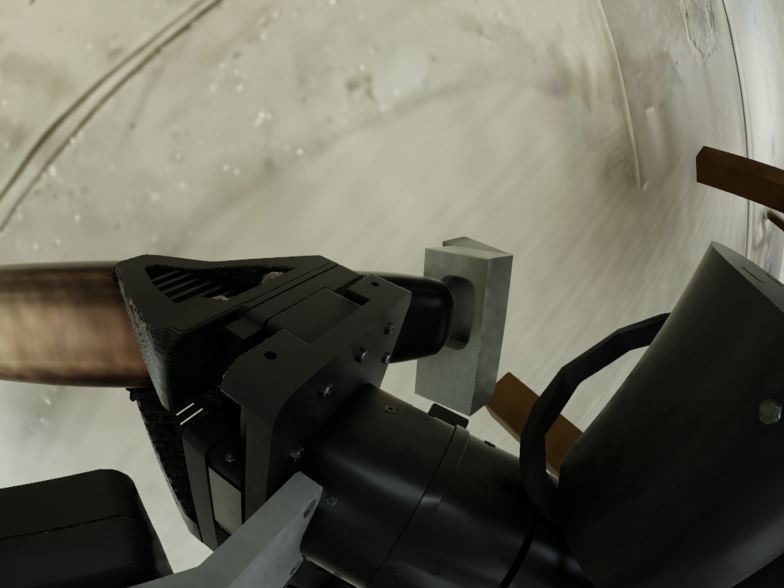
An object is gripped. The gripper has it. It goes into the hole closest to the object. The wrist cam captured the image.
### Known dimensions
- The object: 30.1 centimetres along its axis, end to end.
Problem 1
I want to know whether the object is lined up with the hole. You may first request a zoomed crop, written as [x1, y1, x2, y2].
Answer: [360, 230, 520, 390]
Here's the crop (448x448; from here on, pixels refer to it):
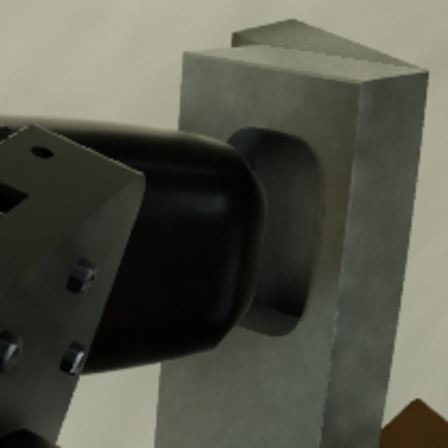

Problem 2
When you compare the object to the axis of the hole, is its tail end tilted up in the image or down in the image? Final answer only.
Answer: Up

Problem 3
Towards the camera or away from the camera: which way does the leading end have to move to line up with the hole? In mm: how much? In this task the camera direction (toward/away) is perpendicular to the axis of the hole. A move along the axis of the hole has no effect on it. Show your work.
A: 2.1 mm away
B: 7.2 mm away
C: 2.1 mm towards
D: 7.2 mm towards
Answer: Leading end at (242, 243), hole at (262, 233)
Gap along the axis ≈ 10.5 mm
Pushed straight in, it lands at (272, 233)
Its miss has a component of 8.9 px towards the camera
Scale that way ≈ 4.16 px/mm
Offset = 8.9 / 4.16 = 2.1 mm
=> A

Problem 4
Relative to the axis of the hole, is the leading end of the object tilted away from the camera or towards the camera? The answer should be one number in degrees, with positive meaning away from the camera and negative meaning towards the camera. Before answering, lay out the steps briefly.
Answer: Leading end at (242, 243)
20 mm back along its center line: (152, 247)
If it were straight, that would be at (179, 265)
The difference has a component of 24.6 px away from the camera
At about 4.32 px/mm, that's 24.6 / 4.32 = 5.7 mm
Its tail end leans asin(5.7 / 20) = 17° that way, so its leading end points towards the camera
=> -17
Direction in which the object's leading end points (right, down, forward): [0.88, 0.00, 0.47]
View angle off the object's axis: 54°
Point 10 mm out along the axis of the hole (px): (234, 243)
